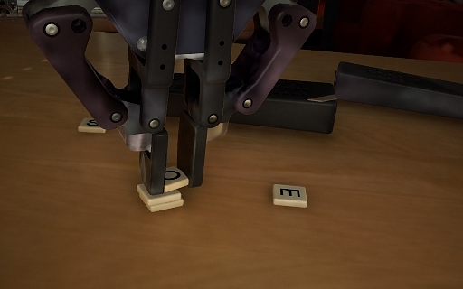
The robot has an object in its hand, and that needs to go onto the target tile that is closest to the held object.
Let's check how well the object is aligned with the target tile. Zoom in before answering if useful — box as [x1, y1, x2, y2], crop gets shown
[110, 130, 240, 260]
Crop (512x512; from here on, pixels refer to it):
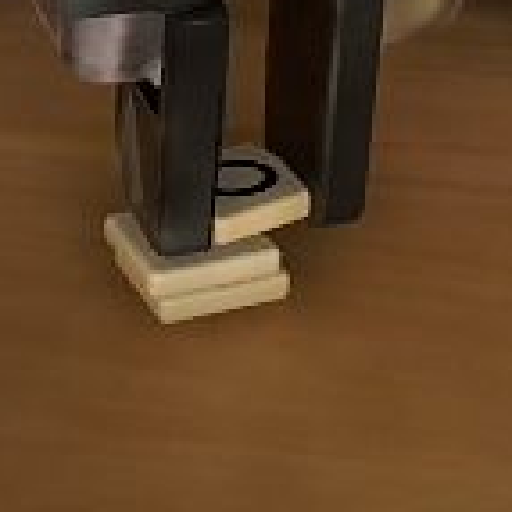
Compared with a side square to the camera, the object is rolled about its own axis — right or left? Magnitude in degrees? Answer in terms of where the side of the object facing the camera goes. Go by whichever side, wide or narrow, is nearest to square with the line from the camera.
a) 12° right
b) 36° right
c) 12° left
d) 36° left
b
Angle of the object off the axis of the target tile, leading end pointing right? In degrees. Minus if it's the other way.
+1
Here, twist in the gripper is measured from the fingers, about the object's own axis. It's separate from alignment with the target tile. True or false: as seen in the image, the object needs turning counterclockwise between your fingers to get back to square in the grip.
False
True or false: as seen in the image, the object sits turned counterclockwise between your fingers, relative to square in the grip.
True
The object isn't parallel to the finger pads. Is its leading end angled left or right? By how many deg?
Unclear from this view: probably between 12° left and 17° right. A closer look or another angle would help.
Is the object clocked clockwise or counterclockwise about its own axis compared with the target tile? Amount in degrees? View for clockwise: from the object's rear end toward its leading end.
counterclockwise, 13°
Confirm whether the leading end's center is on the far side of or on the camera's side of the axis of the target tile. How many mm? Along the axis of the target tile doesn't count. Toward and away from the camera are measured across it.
far side, 4.0 mm
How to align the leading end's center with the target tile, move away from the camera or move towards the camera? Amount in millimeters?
towards, 4.0 mm
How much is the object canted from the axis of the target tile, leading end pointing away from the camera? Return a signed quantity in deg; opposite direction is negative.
-1
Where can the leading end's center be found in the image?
x=235, y=204
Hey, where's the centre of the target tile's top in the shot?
x=192, y=230
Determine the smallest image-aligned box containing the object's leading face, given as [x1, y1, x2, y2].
[139, 163, 332, 250]
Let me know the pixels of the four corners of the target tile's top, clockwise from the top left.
x=101, y=212, x=230, y=189, x=285, y=250, x=150, y=276
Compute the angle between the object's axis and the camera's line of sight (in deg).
63°
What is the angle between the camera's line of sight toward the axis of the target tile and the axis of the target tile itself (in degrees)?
61°
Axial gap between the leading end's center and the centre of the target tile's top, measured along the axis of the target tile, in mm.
1.9 mm
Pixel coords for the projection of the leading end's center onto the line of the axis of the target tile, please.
x=192, y=218
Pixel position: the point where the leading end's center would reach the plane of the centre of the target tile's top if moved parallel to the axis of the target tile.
x=235, y=217
